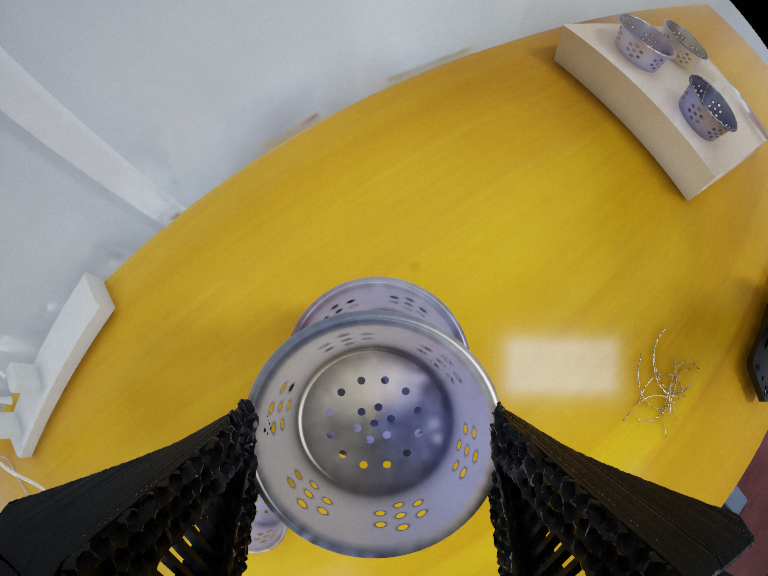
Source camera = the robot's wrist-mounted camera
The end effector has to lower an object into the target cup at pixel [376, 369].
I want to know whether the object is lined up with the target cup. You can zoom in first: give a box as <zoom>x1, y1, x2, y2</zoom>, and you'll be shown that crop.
<zoom>90, 106, 560, 576</zoom>
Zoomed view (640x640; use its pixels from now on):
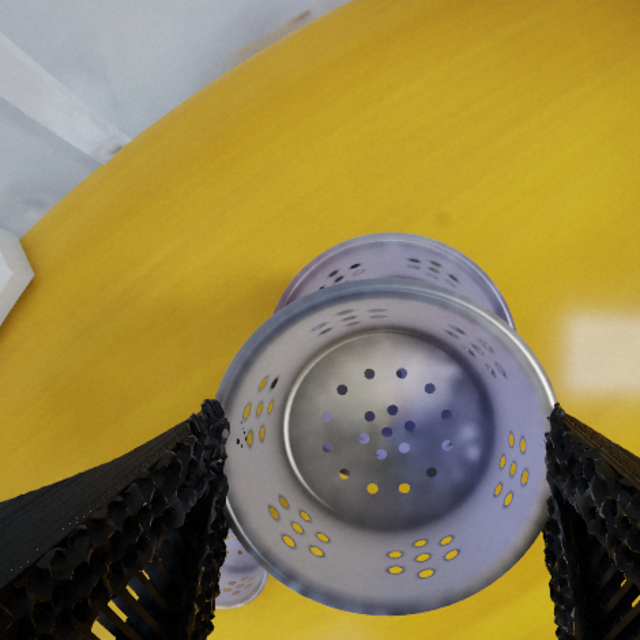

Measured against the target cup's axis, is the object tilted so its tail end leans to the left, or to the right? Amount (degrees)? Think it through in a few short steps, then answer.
Leading end at (386, 432)
30 mm back along its center line: (385, 455)
If it were straight, that would be at (376, 457)
The difference has a component of 9.4 px to the right
At about 4.76 px/mm, that's 9.4 / 4.76 = 2.0 mm
Its tail end leans asin(2.0 / 30) = 4° that way, so its leading end points to the left
So: right, 4°

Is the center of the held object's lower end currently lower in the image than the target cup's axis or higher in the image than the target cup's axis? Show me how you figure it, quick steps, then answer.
Leading end at (386, 432), target cup at (390, 358)
Gap along the axis ≈ 3.7 mm
Pushed straight in, it lands at (387, 429)
Its miss has a component of 71.0 px toward the bottom of the picture
Scale that way ≈ 3.47 px/mm
Offset = 71.0 / 3.47 = 20.5 mm
So: lower

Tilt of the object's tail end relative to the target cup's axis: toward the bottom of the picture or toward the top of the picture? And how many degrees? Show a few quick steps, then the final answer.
Leading end at (386, 432)
30 mm back along its center line: (385, 455)
If it were straight, that would be at (376, 457)
The difference has a component of 2.7 px toward the top of the picture
At about 4.48 px/mm, that's 2.7 / 4.48 = 0.6 mm
Its tail end leans asin(0.6 / 30) = 1° that way, so its leading end points toward the bottom of the picture
So: up, 1°

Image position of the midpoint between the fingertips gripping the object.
(386, 431)

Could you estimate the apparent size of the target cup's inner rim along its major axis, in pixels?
235 px

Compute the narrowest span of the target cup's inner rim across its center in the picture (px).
231 px

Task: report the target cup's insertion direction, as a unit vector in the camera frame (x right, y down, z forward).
[0.05, 0.22, 0.98]

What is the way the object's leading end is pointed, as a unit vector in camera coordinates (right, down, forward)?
[-0.02, 0.24, 0.97]
